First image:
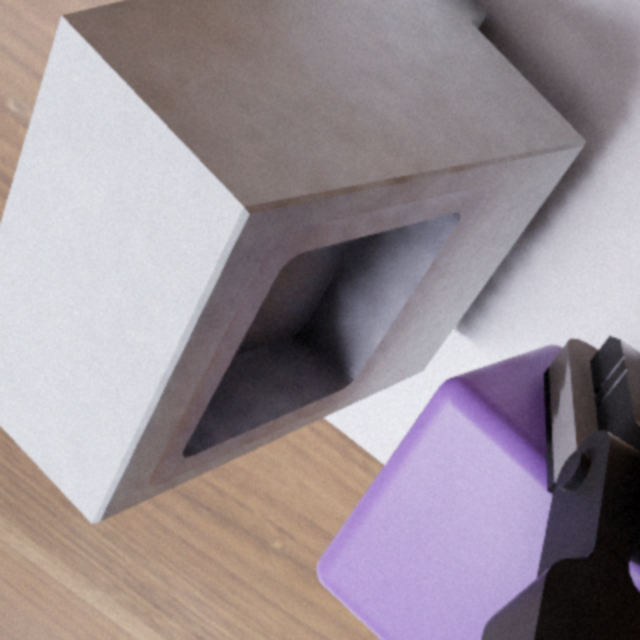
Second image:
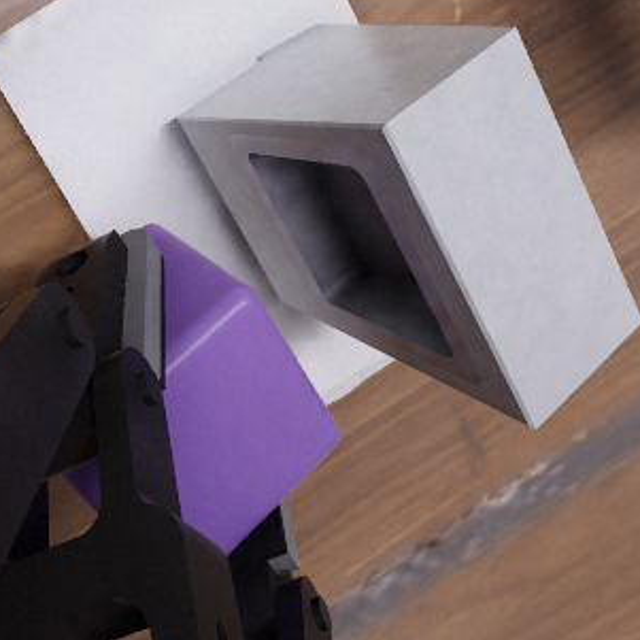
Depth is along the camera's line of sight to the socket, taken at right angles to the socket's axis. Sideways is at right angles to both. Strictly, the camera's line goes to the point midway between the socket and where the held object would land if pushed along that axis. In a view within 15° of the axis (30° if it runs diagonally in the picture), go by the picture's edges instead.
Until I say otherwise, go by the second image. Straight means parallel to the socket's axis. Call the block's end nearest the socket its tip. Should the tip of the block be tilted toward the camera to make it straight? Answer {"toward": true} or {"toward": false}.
{"toward": false}
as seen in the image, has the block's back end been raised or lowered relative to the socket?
it's been lowered.
